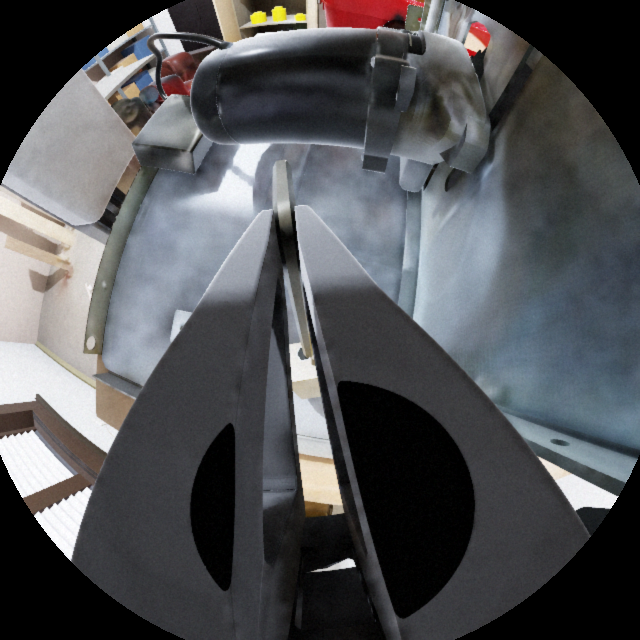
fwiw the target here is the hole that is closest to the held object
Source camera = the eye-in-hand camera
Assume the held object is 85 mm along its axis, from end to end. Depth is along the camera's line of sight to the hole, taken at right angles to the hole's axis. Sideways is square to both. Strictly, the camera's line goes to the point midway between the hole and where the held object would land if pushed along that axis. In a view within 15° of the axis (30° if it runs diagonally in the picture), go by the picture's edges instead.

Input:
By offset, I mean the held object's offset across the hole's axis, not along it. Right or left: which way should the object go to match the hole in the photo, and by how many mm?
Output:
Left, 2 mm
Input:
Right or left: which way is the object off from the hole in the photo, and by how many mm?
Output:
Right, 2 mm
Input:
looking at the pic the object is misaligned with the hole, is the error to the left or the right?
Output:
to the right
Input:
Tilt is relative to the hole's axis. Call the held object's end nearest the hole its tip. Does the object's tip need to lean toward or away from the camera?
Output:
It needs to lean toward the camera.
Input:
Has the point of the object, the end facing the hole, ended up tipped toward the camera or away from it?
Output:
Away from it
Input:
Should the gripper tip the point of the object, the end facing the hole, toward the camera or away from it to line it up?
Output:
Toward the camera
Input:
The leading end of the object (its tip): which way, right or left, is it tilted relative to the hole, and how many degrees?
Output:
Left, 4°
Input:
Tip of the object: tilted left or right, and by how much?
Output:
Left by 4°
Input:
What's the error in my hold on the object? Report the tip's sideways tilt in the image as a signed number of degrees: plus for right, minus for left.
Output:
-4°
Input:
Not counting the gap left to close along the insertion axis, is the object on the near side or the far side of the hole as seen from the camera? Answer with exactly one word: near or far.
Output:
near
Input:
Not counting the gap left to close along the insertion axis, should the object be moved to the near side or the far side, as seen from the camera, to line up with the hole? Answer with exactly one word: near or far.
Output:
far
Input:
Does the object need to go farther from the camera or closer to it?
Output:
Farther from the camera, by 4 mm.
